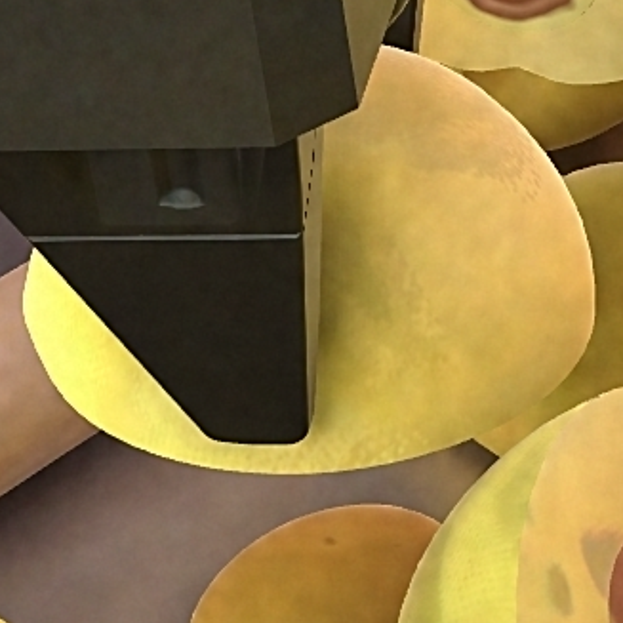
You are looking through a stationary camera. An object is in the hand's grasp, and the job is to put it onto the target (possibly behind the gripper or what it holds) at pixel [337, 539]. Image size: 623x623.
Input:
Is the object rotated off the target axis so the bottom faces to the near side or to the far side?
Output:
Far side

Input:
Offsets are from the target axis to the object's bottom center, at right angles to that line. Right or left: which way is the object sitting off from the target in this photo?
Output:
left

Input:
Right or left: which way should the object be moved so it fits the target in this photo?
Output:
right

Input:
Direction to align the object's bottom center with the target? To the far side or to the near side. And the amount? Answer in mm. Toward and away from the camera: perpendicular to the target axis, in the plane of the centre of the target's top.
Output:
0 mm

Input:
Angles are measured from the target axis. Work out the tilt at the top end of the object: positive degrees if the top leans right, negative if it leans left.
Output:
+4°

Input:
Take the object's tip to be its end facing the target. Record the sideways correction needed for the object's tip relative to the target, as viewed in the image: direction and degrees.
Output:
Right, 4°

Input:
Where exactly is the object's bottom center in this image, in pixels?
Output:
[314, 308]

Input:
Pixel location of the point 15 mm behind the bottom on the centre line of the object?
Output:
[326, 197]

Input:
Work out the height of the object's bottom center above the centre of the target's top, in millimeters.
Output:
32

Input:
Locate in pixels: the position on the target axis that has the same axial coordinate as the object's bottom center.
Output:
[341, 307]

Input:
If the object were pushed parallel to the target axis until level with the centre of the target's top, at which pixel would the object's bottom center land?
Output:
[311, 541]
